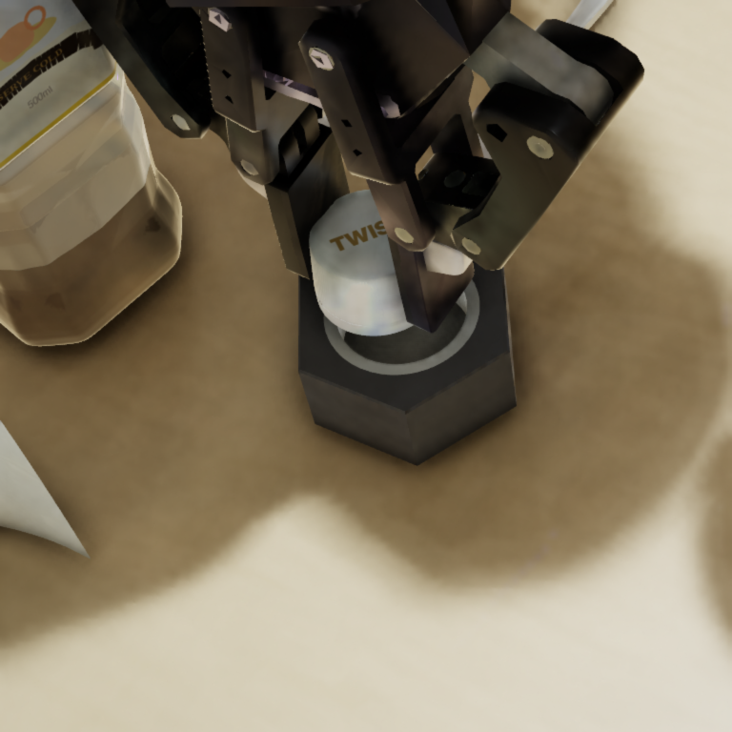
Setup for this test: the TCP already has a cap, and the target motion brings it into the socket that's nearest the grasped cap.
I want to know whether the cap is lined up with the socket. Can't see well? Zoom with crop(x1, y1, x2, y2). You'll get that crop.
crop(190, 150, 480, 440)
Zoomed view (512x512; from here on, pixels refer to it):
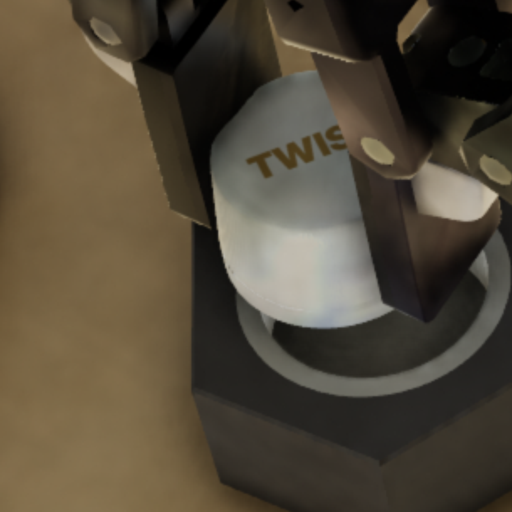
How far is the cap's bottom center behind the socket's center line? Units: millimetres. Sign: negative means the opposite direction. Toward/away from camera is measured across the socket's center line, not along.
6
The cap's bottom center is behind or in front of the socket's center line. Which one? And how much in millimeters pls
behind, 6 mm
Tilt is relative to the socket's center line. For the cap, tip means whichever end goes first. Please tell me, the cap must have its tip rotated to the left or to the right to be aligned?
To the right.
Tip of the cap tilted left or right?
Left
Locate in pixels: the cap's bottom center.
[333, 240]
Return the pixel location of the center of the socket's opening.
[372, 283]
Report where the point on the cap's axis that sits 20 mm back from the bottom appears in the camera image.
[317, 153]
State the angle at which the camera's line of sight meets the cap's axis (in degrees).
38 degrees
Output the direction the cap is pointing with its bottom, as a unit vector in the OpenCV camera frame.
[0.11, 0.56, 0.82]
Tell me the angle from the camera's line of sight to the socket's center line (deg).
35 degrees
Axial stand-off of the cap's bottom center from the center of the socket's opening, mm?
4 mm
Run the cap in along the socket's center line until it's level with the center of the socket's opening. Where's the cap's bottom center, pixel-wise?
[336, 254]
